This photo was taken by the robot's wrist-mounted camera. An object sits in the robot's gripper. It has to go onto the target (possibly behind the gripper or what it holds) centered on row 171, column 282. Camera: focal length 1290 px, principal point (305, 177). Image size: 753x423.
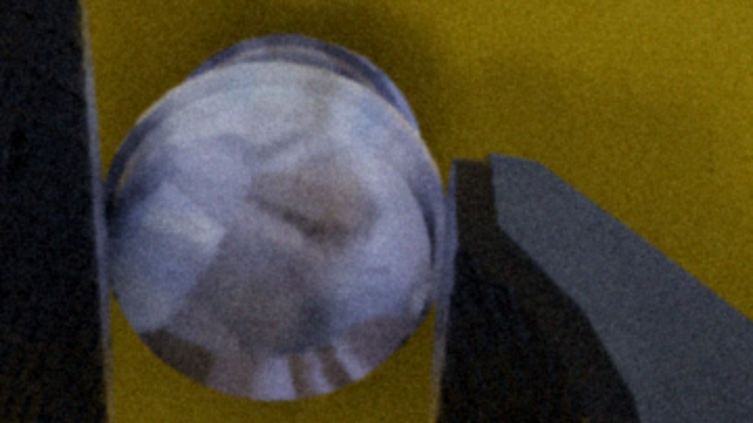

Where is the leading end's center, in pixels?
(275, 223)
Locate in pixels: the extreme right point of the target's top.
(403, 171)
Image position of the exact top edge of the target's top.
(282, 49)
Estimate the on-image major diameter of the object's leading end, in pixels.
344 px
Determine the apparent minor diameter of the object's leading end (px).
309 px
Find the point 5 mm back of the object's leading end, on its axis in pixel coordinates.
(269, 253)
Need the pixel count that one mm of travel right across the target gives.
10.3
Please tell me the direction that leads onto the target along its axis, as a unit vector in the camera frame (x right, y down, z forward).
[0.01, -0.14, 0.99]
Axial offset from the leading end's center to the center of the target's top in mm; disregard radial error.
Can't tell exactly when looking along the axis: about 17 to 30 mm. A side view would help.
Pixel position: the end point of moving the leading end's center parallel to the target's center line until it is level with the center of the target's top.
(285, 171)
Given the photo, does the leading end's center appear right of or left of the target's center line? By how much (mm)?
Right, 0.3 mm
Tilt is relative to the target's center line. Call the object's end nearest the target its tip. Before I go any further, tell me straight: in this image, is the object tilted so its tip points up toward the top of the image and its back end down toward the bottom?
Yes
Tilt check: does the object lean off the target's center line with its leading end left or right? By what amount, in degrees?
Right, 3°
